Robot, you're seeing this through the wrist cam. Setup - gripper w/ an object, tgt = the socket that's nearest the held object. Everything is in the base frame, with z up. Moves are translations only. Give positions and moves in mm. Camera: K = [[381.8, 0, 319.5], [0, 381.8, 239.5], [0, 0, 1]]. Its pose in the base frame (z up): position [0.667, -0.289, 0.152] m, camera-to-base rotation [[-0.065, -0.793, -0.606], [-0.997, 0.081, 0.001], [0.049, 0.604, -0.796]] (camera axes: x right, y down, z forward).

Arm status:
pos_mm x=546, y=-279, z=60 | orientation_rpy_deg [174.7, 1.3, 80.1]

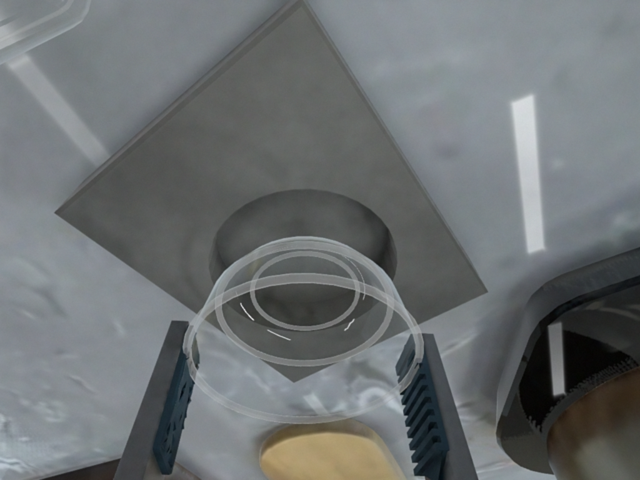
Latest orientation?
[174.7, 1.3, 80.1]
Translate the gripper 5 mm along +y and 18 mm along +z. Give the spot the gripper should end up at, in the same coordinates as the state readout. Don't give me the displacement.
x=546, y=-274, z=78
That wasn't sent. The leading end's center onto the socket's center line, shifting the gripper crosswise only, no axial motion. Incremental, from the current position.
x=9, y=0, z=0
